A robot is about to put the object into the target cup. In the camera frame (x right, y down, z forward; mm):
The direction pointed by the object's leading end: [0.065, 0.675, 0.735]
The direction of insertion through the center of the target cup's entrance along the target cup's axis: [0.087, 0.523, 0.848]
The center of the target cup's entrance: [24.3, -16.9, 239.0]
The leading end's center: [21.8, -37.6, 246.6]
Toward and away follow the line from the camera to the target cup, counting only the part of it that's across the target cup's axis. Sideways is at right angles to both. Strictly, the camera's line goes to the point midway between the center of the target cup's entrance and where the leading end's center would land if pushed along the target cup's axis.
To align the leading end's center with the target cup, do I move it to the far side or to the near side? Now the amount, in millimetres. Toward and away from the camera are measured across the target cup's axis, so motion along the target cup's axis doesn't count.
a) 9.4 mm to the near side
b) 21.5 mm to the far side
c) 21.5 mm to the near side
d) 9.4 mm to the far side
c
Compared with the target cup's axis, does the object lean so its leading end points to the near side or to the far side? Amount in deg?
11° to the near side
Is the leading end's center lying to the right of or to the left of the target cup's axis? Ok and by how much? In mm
3.0 mm left
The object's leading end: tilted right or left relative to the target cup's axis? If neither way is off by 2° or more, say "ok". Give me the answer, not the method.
ok
